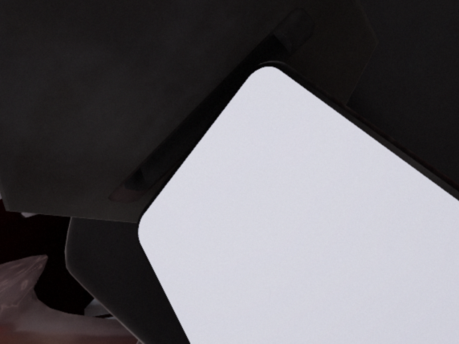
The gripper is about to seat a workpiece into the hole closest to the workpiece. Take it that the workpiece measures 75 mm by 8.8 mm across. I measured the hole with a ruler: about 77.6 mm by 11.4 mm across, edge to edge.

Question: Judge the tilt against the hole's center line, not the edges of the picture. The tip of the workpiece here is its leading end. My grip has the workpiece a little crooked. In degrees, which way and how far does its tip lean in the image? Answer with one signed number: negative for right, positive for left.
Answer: 11.0°
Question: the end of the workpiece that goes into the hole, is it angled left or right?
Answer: left
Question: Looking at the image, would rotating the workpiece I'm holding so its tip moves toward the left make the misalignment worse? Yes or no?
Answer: Yes
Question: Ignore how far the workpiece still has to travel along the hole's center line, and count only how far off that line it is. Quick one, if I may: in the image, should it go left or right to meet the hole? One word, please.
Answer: right
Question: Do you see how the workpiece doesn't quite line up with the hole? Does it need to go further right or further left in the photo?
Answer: It needs to go further right.
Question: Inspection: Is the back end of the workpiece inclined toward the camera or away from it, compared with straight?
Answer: The back end is inclined 2.8° toward the camera.
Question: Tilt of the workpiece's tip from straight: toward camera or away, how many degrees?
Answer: Away, 2.8°
